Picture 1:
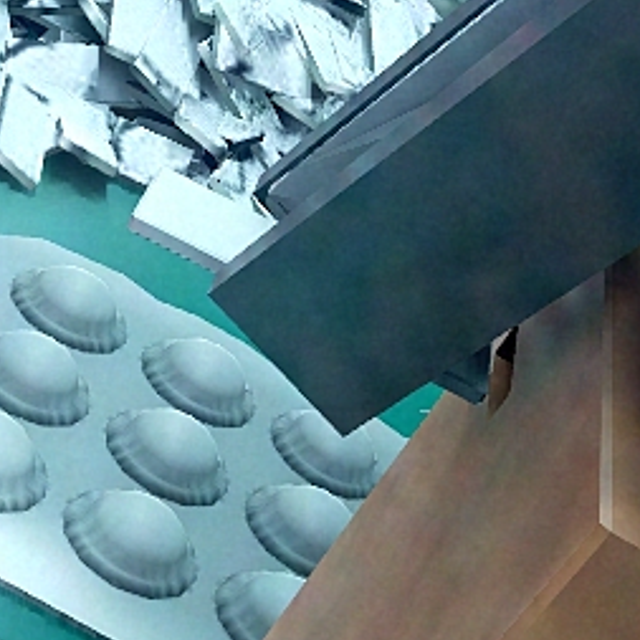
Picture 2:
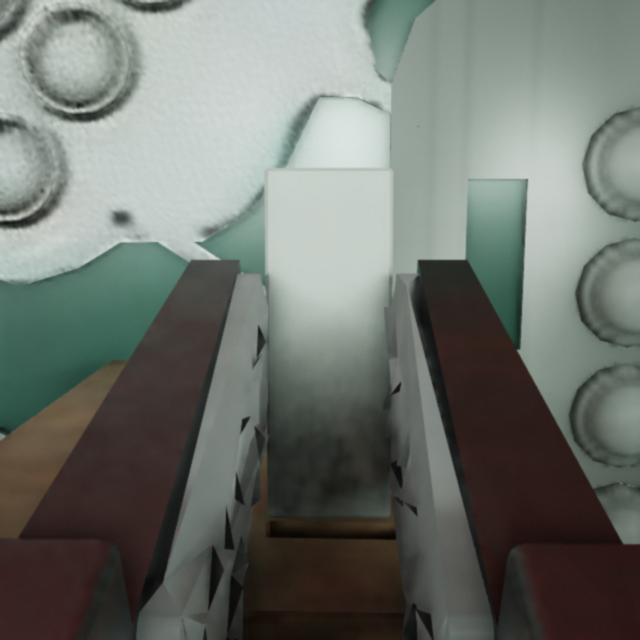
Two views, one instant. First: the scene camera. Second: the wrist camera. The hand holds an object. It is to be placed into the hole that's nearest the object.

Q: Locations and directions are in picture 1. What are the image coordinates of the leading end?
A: [486, 369]
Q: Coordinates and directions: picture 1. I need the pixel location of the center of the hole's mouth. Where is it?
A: [502, 371]
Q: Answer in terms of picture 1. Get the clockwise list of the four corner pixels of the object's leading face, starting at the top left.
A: [494, 332], [488, 393], [478, 408], [485, 346]
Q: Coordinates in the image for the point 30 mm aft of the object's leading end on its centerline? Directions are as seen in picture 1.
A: [165, 206]
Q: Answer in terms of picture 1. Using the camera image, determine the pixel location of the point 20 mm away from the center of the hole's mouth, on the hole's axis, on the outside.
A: [294, 253]
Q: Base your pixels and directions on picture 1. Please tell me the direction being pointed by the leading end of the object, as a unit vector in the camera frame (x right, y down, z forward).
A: [0.89, 0.45, 0.02]
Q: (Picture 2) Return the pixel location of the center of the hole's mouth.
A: [336, 530]
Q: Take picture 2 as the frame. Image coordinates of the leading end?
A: [329, 515]
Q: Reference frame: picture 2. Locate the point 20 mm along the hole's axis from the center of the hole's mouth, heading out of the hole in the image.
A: [339, 318]
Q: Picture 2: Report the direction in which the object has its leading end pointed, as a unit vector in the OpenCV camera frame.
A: [0.00, 0.99, 0.11]
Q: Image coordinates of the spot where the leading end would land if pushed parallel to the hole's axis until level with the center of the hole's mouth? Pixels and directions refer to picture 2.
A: [328, 529]
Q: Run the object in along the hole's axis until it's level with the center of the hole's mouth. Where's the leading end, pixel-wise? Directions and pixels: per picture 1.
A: [500, 377]
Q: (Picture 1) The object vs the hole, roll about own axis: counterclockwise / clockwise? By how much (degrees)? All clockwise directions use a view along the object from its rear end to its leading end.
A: Counterclockwise, 1°
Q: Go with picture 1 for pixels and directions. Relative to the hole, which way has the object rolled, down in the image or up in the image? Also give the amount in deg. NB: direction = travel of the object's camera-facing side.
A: Up, 1°
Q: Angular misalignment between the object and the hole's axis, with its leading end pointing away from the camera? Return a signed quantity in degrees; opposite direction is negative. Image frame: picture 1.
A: 0
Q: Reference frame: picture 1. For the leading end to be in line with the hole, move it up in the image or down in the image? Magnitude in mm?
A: Up, 0.5 mm
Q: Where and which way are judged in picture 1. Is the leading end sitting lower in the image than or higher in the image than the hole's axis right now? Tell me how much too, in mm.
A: Lower, 0.5 mm
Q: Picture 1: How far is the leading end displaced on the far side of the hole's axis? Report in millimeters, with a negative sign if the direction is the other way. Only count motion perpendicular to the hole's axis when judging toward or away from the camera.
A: -0.6
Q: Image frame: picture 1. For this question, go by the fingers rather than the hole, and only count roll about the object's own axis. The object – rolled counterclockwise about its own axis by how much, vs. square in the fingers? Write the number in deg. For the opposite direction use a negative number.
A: 1
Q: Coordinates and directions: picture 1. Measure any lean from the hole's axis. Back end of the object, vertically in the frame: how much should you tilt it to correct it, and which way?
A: 3°, up
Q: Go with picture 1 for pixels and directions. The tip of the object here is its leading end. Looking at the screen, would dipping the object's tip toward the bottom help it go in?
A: Yes
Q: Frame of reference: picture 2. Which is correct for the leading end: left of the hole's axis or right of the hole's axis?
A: Left
